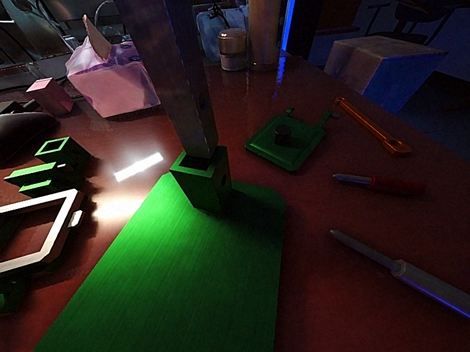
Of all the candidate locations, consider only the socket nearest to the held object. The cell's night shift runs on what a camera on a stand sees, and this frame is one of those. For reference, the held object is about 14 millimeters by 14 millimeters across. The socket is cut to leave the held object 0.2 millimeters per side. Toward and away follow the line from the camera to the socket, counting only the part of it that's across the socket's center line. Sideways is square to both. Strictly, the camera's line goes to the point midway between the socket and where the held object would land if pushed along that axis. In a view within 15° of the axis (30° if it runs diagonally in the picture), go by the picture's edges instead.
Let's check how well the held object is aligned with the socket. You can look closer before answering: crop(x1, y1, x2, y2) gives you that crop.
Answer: crop(120, 10, 300, 190)
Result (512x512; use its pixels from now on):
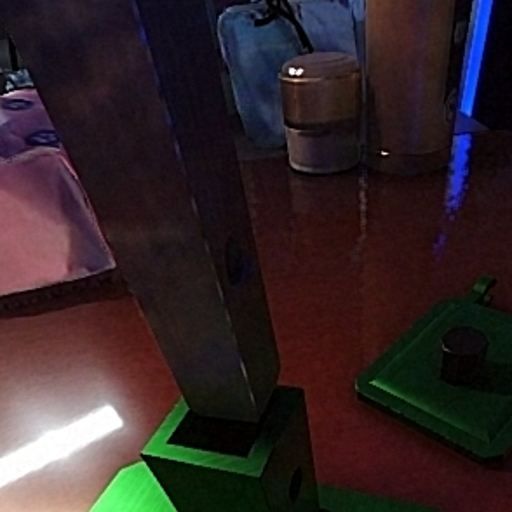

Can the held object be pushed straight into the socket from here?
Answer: No. Roll the held object 3° clockwise, as seen from its tail end. Shift the held object 4 mm left and 3 mm to the near side. Then push it straight in.

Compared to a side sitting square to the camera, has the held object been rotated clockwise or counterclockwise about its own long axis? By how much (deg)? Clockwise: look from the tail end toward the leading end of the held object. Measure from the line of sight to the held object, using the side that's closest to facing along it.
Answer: clockwise, 33°
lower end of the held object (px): (239, 398)
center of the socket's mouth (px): (225, 419)
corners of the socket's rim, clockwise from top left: (207, 387), (277, 398), (247, 456), (170, 441)
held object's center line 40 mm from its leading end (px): (156, 148)
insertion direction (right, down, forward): [0.06, 0.61, 0.79]
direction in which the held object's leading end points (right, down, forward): [0.08, 0.60, 0.80]
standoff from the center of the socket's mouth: 1 mm
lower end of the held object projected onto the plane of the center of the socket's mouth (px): (241, 402)
